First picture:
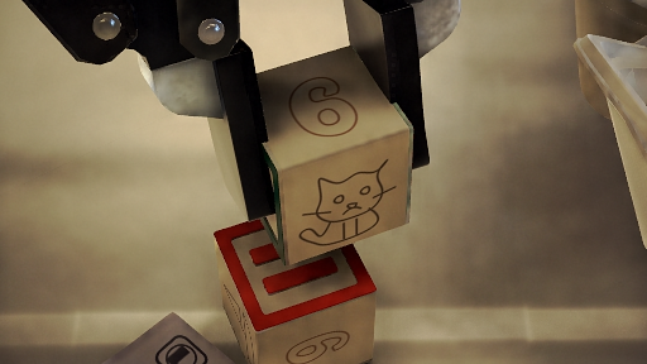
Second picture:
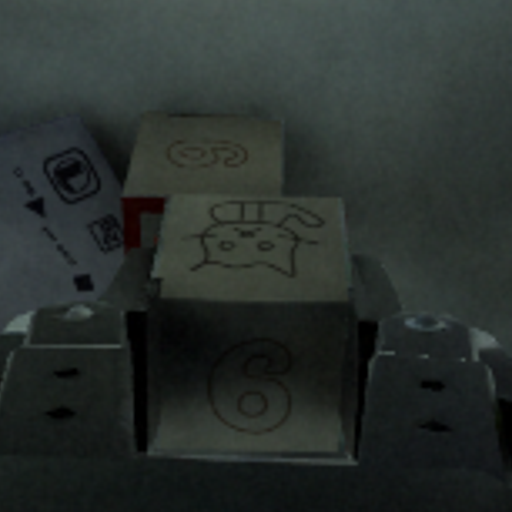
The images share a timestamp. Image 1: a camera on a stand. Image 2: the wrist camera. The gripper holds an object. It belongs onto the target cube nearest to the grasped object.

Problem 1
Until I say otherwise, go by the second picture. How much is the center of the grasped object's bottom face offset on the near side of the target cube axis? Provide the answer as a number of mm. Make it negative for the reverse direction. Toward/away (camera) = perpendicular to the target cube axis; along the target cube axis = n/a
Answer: 7.5
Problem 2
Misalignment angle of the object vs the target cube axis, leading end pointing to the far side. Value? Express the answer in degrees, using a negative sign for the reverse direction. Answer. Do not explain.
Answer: 4
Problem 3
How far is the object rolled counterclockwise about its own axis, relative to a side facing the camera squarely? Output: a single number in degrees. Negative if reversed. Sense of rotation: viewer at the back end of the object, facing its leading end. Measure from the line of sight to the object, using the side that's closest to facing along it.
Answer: 1
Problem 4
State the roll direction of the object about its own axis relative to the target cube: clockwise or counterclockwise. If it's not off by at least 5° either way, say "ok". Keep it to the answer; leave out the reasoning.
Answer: ok
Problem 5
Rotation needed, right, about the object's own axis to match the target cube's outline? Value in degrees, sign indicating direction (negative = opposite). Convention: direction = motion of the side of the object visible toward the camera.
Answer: 1
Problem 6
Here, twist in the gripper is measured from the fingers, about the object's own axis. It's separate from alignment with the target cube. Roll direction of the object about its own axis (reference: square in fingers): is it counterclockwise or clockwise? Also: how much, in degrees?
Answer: 1° counterclockwise
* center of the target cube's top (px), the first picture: (293, 259)
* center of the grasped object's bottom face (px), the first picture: (321, 200)
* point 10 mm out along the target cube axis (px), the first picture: (292, 233)
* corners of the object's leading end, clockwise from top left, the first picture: (237, 177), (355, 139), (409, 224), (285, 268)
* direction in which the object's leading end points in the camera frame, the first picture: [0.03, 0.68, 0.73]
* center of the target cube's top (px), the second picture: (201, 265)
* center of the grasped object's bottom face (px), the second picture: (254, 267)
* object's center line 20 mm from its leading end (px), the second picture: (251, 338)
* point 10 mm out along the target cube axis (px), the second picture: (197, 299)
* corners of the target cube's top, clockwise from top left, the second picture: (120, 196), (282, 202), (276, 328), (127, 322)
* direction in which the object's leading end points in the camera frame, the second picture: [0.02, -0.49, 0.87]
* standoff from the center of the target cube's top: 8.9 mm
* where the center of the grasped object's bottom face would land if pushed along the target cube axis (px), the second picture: (255, 237)
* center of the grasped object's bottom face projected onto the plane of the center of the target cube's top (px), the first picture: (322, 224)
